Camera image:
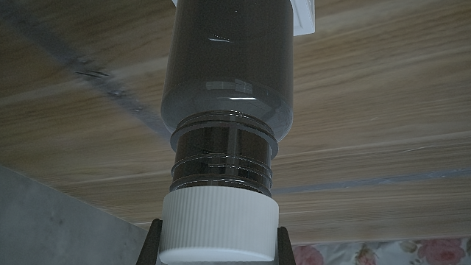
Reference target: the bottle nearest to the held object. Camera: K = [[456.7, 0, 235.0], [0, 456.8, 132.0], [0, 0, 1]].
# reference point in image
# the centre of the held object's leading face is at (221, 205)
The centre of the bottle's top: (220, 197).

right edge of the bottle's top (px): (271, 201)
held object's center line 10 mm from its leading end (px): (219, 235)
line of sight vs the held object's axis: 73 degrees
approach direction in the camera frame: [0.06, -0.89, 0.45]
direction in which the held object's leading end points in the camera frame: [0.05, -0.89, 0.44]
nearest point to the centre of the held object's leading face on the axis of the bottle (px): (219, 203)
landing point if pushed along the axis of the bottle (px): (221, 199)
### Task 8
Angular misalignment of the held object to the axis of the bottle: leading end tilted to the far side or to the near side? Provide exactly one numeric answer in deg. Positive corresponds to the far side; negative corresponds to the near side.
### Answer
0
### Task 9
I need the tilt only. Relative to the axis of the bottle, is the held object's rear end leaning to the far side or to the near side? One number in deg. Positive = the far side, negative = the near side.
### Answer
0
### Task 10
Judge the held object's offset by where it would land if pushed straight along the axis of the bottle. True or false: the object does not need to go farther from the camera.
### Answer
True
